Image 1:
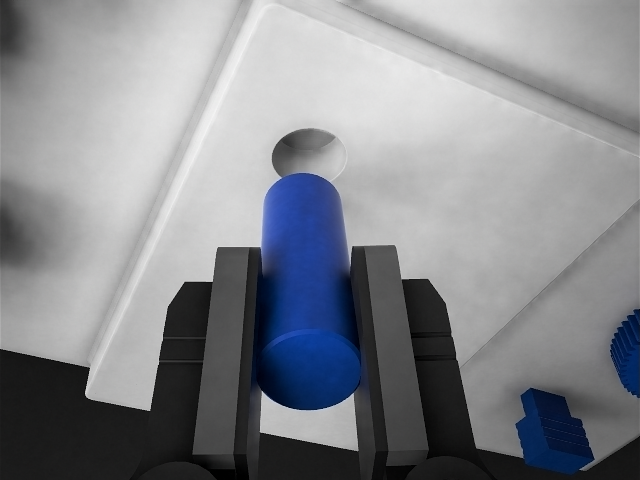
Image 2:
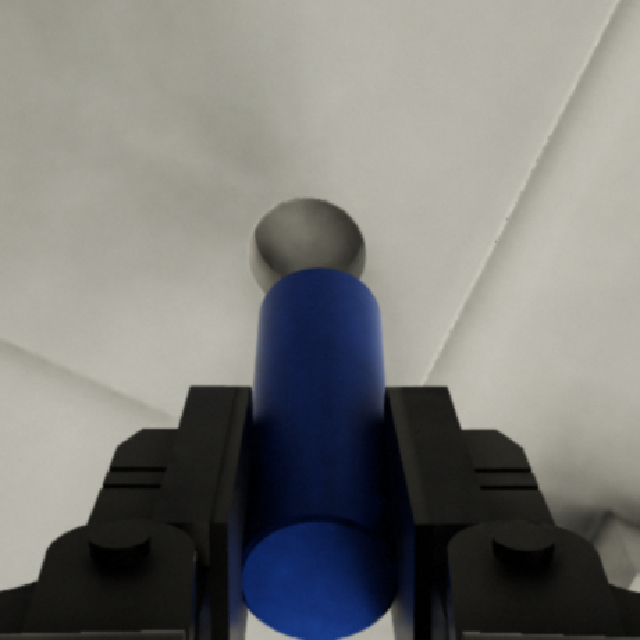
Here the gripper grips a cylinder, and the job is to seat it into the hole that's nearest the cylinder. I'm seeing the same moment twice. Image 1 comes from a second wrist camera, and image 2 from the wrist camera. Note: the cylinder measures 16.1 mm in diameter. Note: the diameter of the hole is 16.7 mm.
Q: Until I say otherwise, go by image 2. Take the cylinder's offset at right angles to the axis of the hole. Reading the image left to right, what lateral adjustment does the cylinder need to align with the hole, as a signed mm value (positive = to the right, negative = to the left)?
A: -2 mm
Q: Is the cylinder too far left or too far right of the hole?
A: right
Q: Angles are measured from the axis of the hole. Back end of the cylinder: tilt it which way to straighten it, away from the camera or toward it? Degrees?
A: Toward the camera, 13.5°
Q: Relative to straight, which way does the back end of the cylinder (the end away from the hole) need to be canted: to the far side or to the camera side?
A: Camera side
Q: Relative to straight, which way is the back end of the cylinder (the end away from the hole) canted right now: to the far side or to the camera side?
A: Far side
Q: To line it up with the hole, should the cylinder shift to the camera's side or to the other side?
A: the camera's side
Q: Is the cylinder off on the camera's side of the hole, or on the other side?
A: the other side
